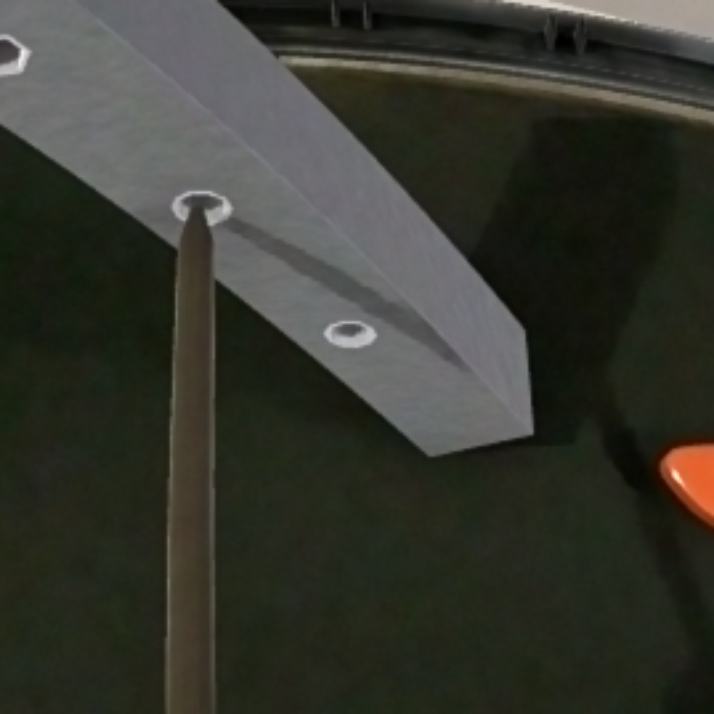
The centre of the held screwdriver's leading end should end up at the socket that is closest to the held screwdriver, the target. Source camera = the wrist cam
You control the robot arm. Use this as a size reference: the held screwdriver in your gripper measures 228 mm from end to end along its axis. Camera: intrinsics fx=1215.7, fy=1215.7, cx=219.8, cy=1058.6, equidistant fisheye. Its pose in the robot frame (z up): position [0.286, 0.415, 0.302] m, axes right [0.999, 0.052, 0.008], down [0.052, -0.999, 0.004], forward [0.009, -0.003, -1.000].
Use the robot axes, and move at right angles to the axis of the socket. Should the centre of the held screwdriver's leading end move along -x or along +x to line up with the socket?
+x
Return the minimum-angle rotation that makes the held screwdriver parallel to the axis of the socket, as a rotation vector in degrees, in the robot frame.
[15, 0, -1]
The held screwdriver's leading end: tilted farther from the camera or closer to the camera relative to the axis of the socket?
farther
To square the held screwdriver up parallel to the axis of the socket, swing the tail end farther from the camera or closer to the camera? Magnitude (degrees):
15° farther
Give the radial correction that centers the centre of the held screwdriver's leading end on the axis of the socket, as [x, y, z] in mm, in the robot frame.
[0.7, 0.0, -1.5]
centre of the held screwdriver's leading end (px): (196, 211)
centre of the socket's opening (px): (201, 208)
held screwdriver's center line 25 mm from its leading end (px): (195, 306)
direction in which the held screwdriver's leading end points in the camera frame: [0.00, -0.97, 0.26]
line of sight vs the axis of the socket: 50°
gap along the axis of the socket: 2.0 mm
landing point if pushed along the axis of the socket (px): (197, 202)
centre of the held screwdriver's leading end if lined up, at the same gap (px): (201, 217)
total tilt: 15°
